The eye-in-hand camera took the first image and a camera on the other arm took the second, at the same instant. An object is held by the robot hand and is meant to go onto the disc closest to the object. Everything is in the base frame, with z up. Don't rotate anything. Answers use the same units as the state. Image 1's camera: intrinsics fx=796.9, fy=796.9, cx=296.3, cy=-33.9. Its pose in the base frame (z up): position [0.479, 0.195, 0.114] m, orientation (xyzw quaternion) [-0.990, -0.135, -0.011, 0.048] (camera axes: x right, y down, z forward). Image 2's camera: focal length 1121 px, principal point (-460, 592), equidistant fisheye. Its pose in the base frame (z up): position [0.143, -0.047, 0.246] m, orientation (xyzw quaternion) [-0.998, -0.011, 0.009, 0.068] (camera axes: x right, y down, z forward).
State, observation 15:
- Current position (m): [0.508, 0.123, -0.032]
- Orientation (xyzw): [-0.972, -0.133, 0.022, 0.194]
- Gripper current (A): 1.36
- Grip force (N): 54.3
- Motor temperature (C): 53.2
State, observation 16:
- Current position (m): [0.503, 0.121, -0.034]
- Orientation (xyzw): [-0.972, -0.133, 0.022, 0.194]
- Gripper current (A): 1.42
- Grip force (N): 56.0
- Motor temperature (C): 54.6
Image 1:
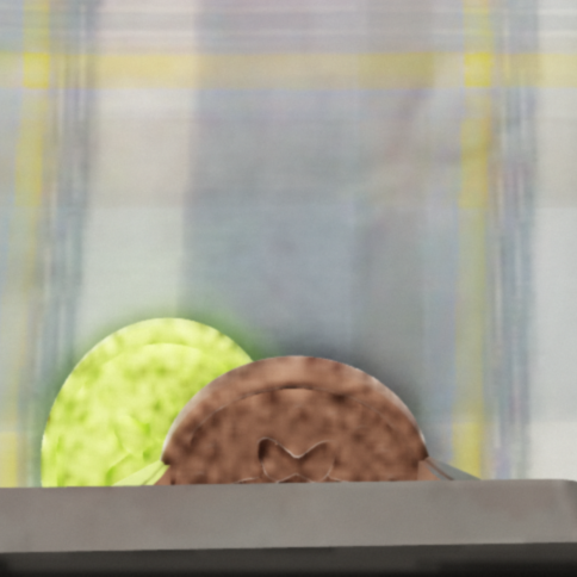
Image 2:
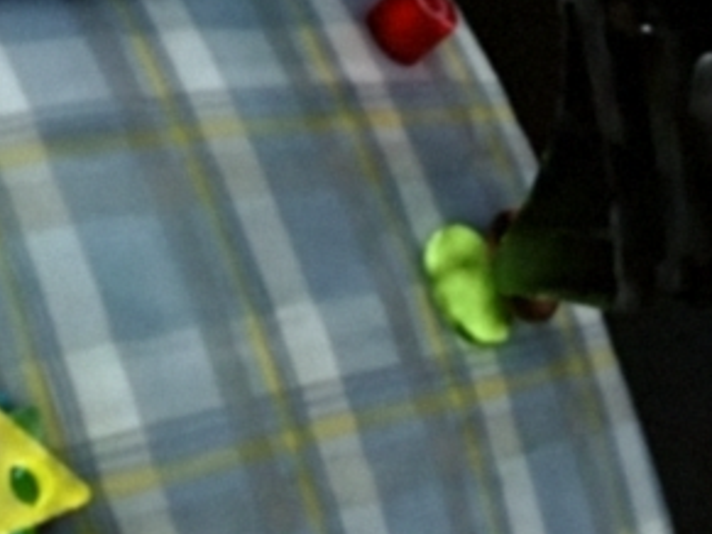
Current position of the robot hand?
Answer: [0.503, 0.121, -0.034]
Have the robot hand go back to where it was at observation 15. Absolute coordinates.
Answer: [0.508, 0.123, -0.032]
